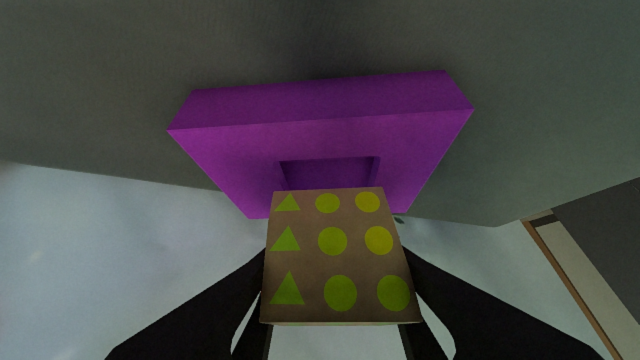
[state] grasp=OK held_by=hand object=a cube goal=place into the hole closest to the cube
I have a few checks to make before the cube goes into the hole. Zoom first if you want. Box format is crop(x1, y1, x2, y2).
crop(210, 60, 490, 340)
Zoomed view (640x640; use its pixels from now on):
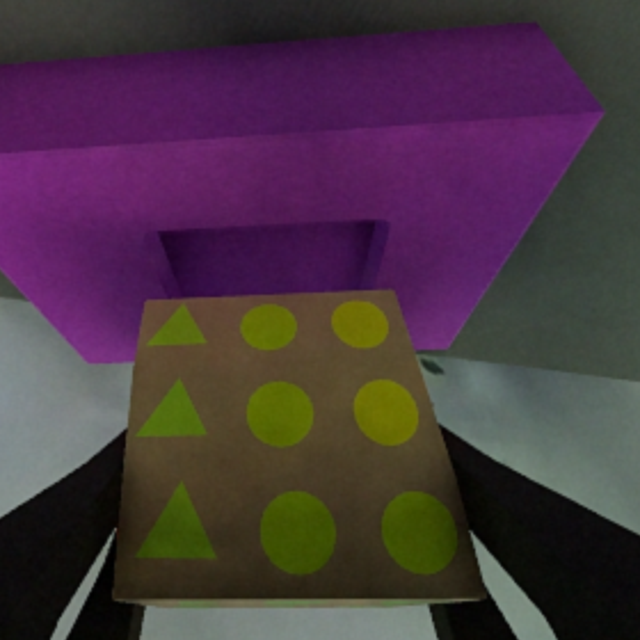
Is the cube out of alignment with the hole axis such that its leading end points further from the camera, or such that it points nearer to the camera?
further
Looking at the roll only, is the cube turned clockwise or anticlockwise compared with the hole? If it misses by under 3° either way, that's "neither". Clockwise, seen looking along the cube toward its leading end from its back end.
neither
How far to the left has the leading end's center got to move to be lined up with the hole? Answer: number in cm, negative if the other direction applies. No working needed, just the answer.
0.03
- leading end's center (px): (272,353)
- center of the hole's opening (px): (269,293)
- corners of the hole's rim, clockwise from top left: (138,232), (393,217), (360,335), (187,343)
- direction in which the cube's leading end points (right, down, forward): [0.00, -0.79, 0.61]
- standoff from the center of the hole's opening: 1.97 cm
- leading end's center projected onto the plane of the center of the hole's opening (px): (270,292)
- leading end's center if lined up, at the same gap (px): (271,353)
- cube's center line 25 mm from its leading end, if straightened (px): (277,447)
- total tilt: 3.0°
